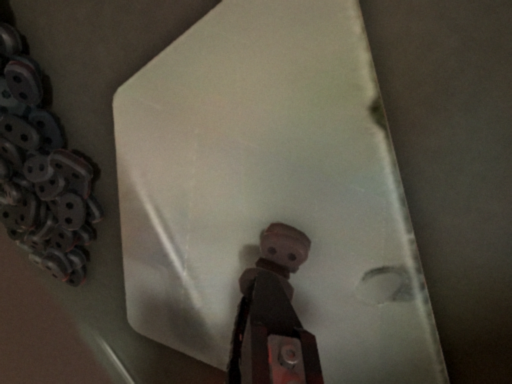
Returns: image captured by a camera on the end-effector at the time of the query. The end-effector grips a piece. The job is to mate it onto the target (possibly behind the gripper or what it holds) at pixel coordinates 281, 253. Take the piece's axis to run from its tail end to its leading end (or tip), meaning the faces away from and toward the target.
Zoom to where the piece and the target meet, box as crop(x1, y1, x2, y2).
crop(240, 200, 340, 300)
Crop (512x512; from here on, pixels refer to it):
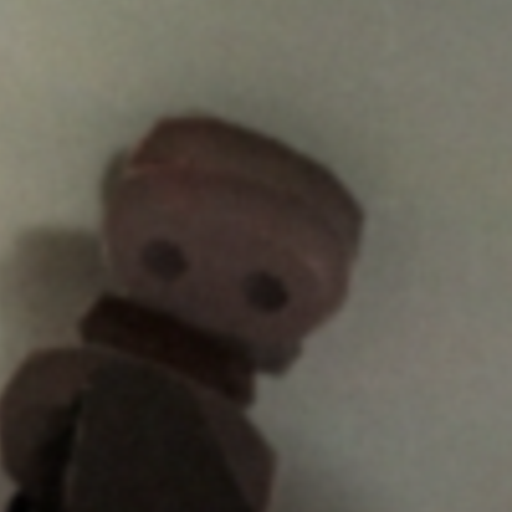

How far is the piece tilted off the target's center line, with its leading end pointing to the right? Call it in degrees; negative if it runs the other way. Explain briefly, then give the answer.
Leading end at (145, 420)
10 mm back along its center line: (109, 511)
If it were straight, that would be at (102, 509)
The difference has a component of 7.4 px to the right
At about 13.76 px/mm, that's 7.4 / 13.76 = 0.5 mm
Its tail end leans asin(0.5 / 10) = 3° that way, so its leading end points to the left
Answer: -3

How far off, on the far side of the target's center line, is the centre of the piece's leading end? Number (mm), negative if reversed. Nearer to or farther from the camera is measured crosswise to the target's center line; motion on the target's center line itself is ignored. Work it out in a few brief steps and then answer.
Leading end at (145, 420), target at (212, 275)
Gap along the axis ≈ 18.6 mm
Pushed straight on, it lands at (215, 278)
Its miss has a component of 1.1 px further from the camera
Scale that way ≈ 8.9 px/mm
Offset = 1.1 / 8.9 = 0.1 mm
Answer: 0.1

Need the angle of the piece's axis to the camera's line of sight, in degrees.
44°

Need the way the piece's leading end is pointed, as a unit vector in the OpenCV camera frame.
[0.29, -0.47, 0.83]

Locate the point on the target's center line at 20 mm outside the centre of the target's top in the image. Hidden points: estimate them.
(136, 429)

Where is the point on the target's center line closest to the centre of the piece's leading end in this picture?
(142, 417)

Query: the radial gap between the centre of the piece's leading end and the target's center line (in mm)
0.3 mm
